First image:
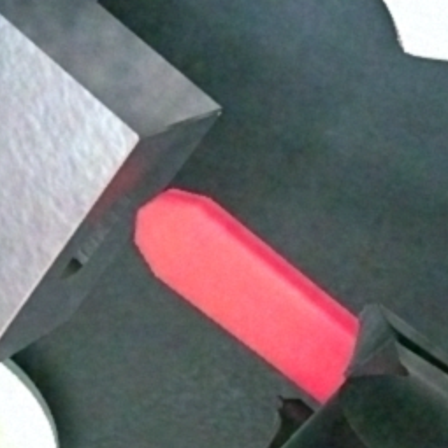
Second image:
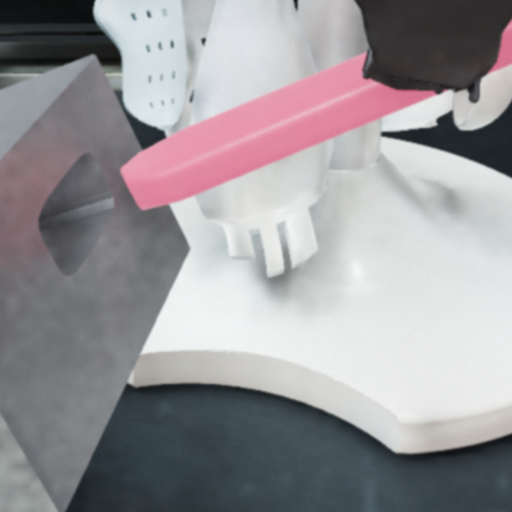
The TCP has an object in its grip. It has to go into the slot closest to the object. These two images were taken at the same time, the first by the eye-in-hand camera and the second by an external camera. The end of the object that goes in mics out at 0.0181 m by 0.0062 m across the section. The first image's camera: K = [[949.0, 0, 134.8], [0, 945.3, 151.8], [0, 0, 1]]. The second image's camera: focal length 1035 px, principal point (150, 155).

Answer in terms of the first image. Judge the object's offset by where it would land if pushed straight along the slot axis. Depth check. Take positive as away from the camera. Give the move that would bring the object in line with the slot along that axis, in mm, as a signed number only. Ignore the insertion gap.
+3.3
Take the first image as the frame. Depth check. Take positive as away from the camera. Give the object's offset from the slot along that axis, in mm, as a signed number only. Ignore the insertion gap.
-3.3
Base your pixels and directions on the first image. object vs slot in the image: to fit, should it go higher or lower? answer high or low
low
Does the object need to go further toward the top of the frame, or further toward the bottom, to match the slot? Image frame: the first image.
Further toward the bottom
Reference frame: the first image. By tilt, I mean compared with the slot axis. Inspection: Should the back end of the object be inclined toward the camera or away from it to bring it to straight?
The back end should be inclined 3° away from the camera.
